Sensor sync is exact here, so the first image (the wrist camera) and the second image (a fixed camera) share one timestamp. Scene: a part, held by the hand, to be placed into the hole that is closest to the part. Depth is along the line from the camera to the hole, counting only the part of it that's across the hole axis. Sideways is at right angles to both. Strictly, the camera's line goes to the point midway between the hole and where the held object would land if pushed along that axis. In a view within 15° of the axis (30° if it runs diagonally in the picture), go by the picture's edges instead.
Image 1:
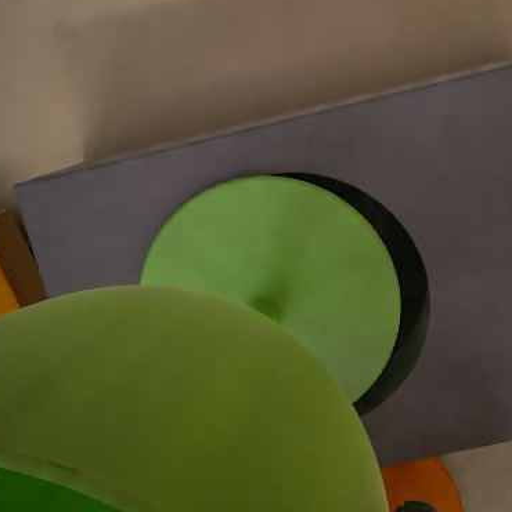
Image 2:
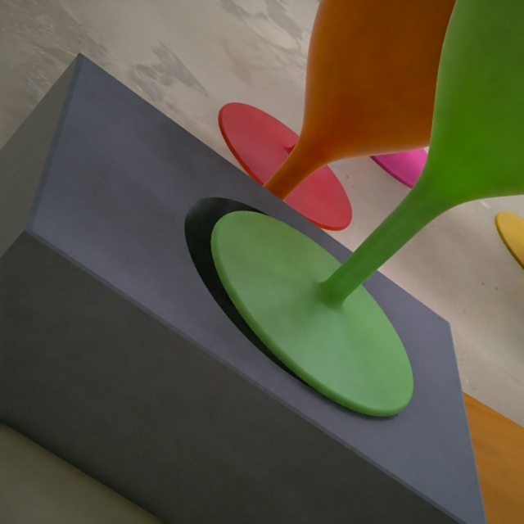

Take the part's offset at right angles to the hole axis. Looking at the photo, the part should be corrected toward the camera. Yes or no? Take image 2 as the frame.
Yes
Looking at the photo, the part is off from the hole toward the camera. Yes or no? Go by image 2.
No
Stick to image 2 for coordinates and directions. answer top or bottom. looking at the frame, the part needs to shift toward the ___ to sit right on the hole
top
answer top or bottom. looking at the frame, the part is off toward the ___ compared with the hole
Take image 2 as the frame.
bottom
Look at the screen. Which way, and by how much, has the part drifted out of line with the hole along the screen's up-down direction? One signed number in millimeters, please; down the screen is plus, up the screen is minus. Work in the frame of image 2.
+7.4 mm
